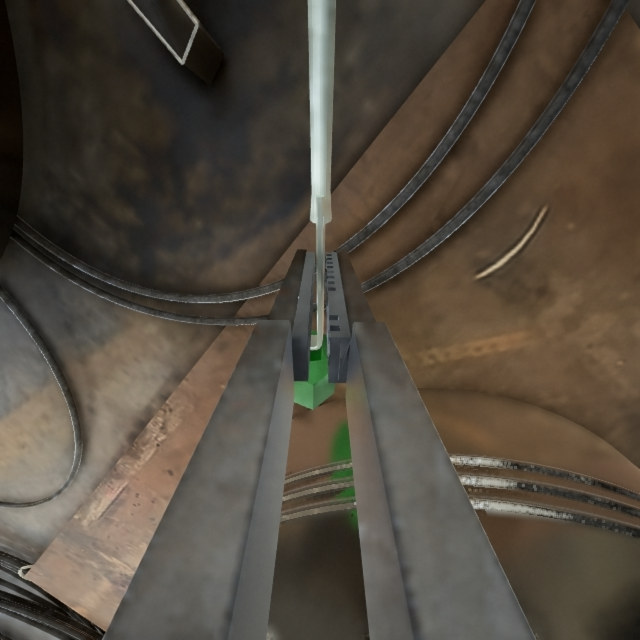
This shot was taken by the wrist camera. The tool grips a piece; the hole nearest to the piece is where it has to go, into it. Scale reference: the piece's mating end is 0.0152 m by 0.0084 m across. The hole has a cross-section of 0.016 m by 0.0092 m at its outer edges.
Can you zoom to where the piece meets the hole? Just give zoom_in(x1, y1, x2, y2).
zoom_in(260, 290, 360, 390)
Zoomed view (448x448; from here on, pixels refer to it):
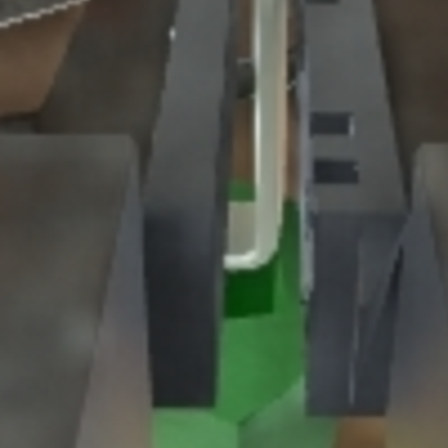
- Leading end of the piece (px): (212, 239)
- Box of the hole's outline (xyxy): [151, 246, 288, 328]
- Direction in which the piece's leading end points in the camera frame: [0.00, 0.68, 0.73]
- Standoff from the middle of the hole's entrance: 17 mm
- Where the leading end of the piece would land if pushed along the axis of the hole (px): (214, 309)

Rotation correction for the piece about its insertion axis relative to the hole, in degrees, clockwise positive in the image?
-15

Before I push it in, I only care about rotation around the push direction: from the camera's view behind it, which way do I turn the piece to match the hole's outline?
Counterclockwise

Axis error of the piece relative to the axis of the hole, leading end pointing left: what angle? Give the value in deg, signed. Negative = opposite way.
-1

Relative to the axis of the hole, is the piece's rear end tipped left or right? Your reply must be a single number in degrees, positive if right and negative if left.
-1

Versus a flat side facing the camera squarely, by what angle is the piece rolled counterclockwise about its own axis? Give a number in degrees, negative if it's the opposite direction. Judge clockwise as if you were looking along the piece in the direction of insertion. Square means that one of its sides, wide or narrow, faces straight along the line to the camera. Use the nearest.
-10

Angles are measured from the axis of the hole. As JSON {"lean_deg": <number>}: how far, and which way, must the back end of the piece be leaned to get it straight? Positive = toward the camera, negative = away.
{"lean_deg": 8}

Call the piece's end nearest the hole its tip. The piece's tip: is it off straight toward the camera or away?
Toward, by 8°.

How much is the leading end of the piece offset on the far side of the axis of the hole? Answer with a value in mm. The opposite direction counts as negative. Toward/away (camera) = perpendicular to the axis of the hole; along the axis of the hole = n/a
-3

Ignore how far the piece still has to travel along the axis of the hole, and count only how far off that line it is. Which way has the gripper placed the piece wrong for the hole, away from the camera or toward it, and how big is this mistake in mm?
Toward the camera, 3 mm.
